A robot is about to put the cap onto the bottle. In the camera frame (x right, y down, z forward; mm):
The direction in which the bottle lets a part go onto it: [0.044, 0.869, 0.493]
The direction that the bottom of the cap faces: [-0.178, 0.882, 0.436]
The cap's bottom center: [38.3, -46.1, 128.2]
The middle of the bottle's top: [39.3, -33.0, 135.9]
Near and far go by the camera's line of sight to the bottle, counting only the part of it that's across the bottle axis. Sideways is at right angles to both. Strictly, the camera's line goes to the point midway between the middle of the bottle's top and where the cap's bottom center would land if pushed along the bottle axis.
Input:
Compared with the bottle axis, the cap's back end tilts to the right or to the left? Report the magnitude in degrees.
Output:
11 deg right

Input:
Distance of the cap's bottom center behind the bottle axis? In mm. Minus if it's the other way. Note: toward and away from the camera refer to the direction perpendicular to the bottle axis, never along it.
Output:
-0.3

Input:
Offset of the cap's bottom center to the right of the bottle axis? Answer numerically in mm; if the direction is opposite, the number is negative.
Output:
-0.2

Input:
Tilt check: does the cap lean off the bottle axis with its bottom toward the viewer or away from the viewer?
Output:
toward
